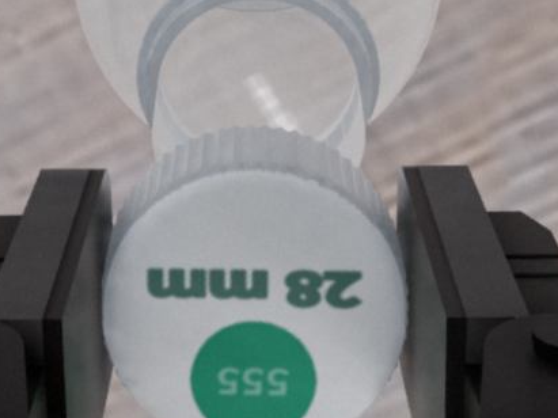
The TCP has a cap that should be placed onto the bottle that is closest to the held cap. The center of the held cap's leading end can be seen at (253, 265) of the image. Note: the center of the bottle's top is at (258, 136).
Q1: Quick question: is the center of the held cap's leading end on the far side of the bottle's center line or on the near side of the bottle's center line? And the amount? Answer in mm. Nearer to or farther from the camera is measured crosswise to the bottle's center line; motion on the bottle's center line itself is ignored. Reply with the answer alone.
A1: far side, 1.6 mm

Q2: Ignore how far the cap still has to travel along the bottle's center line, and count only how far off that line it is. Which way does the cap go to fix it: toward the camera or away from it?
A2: Toward the camera, 1.6 mm.

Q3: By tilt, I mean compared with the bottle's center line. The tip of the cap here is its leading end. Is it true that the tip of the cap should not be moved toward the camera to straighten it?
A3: No

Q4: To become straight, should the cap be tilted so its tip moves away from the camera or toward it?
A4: It should be tilted so its tip moves toward the camera.

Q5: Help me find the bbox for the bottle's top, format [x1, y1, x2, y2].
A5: [152, 38, 365, 229]

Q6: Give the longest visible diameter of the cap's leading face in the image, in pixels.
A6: 293 px

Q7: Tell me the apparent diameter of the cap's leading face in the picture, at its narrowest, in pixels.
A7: 277 px

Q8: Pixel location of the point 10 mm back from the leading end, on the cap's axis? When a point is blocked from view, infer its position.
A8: (254, 300)

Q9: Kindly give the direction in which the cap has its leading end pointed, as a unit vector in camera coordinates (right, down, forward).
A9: [0.03, -0.16, 0.99]

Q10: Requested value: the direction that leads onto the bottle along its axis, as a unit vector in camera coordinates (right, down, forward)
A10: [0.03, -0.36, 0.93]

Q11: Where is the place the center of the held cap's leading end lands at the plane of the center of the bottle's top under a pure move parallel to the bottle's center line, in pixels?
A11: (252, 148)

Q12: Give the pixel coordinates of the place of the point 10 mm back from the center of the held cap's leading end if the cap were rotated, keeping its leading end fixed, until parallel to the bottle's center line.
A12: (254, 318)
